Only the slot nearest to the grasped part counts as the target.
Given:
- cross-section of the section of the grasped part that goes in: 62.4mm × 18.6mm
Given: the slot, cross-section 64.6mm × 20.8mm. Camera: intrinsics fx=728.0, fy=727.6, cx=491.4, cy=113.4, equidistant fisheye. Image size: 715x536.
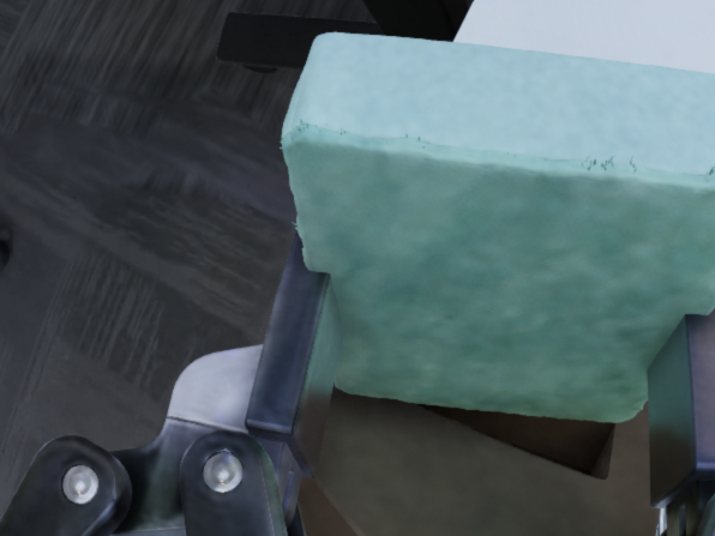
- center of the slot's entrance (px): (478, 400)
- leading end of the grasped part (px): (486, 376)
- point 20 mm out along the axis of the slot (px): (501, 331)
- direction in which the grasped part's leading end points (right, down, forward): [-0.09, 0.68, 0.72]
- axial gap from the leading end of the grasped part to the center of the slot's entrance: 10.9 mm
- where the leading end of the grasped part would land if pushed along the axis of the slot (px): (474, 413)
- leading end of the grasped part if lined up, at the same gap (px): (490, 364)
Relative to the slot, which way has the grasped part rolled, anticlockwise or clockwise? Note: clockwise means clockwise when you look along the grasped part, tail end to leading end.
anticlockwise
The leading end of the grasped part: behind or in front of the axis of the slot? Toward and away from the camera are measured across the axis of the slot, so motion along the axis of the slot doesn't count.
in front
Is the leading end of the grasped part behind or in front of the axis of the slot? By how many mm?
4.6 mm in front
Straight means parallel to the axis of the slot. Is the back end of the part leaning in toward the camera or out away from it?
toward
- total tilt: 29 degrees
